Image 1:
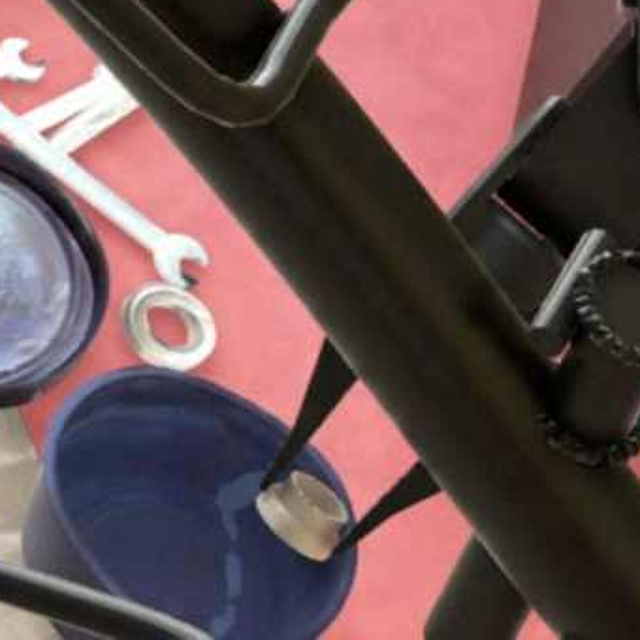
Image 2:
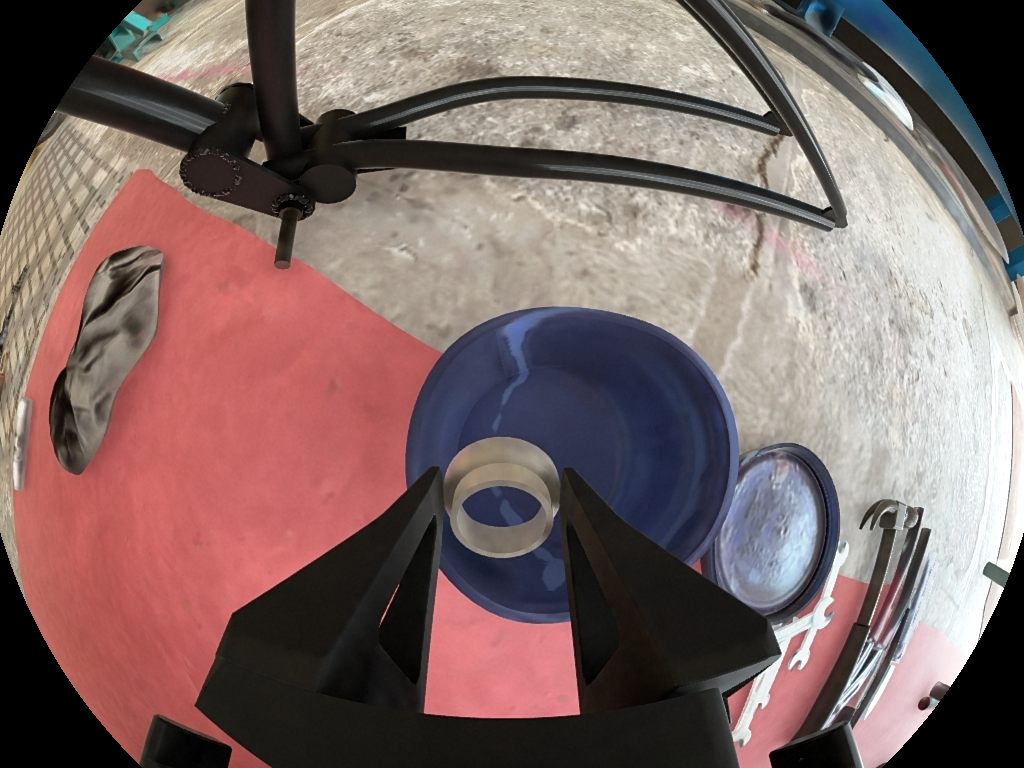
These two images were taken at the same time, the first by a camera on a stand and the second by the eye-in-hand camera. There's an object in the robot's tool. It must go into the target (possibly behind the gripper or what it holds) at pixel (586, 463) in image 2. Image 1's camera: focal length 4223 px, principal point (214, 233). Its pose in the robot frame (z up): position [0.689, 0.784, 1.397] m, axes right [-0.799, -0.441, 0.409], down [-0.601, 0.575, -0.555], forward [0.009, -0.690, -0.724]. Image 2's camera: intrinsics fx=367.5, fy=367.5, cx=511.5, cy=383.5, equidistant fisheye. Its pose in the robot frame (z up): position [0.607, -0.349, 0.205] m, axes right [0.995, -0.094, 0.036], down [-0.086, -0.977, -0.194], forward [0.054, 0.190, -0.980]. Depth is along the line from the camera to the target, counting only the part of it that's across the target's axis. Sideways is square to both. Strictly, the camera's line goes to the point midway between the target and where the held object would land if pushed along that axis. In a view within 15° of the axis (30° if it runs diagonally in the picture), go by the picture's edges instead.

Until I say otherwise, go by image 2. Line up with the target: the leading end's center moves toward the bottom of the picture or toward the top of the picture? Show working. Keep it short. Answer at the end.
Leading end at (501, 487), target at (586, 463)
Gap along the axis ≈ 20.5 mm
Pushed straight in, it lands at (501, 483)
Its miss has a component of 18.4 px toward the bottom of the picture
Scale that way ≈ 2.55 px/mm
Offset = 18.4 / 2.55 = 7.2 mm
Answer: up
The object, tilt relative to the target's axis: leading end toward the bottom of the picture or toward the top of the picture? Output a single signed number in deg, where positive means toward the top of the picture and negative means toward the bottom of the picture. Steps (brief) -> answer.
Leading end at (501, 487)
10 mm back along its center line: (501, 505)
If it were straight, that would be at (502, 490)
The difference has a component of 15.9 px toward the bottom of the picture
At about 3.21 px/mm, that's 15.9 / 3.21 = 5.0 mm
Its rear end leans asin(5.0 / 10) = 30° that way, so its leading end points toward the top of the picture
Answer: +30
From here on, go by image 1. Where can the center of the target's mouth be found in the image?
(201, 509)
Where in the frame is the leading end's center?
(292, 527)
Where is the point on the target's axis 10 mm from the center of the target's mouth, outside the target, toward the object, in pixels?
(211, 497)
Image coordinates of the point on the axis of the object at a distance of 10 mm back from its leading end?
(307, 510)
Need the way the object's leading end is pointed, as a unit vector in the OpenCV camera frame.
[-0.62, 0.73, 0.29]
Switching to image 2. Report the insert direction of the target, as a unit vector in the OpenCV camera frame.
[-0.04, 0.19, 0.98]
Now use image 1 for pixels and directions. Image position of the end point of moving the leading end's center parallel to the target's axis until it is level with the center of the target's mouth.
(271, 552)
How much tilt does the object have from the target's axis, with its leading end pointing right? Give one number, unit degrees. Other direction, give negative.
-2
